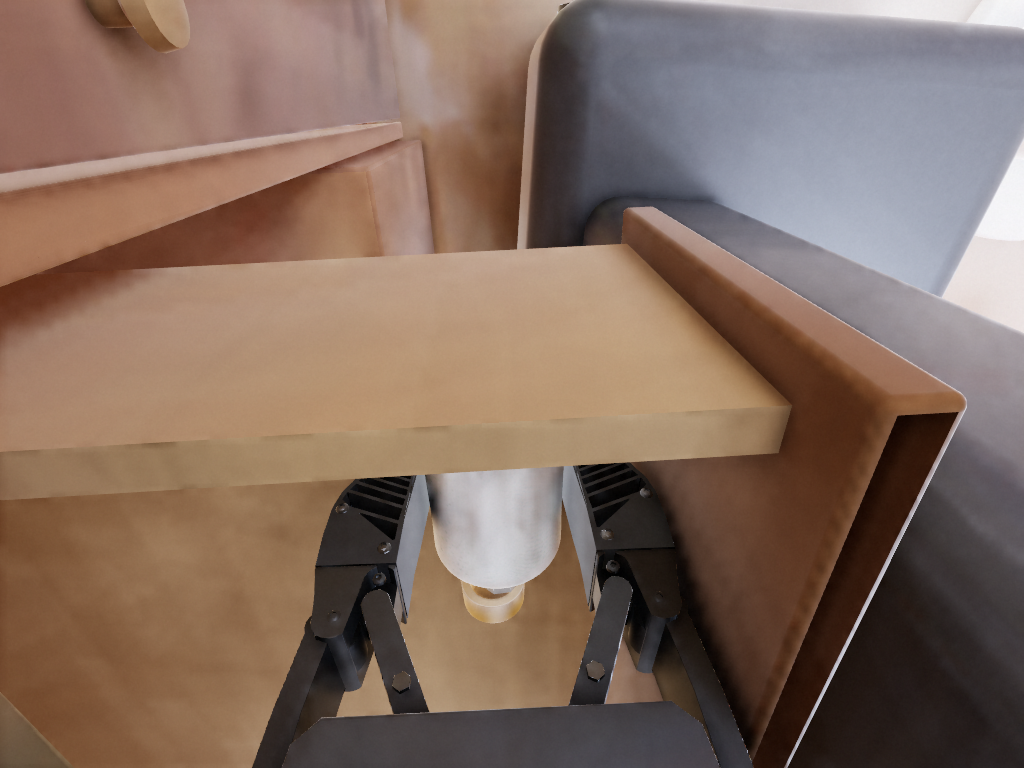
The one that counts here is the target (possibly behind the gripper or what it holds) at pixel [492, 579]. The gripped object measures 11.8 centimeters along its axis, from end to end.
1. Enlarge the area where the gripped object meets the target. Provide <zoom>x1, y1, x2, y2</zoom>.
<zoom>390, 450, 590, 650</zoom>
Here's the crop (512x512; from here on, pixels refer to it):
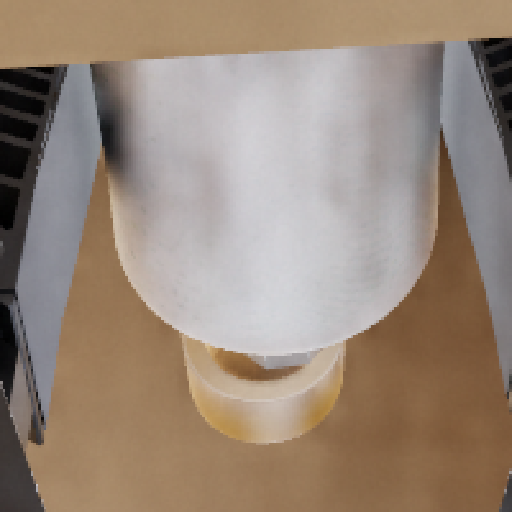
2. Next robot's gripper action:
Move the gripped object 3.2 mm left. Then slide it straight in.
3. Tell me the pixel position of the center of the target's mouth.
[263, 330]
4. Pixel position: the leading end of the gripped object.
[282, 323]
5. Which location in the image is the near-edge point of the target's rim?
[266, 382]
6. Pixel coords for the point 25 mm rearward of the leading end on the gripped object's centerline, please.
[276, 216]
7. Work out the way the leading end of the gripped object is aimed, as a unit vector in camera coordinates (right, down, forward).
[0.02, 0.87, 0.50]
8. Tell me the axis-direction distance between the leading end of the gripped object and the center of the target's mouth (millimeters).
1.4
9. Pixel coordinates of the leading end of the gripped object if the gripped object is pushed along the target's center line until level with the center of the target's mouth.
[282, 328]
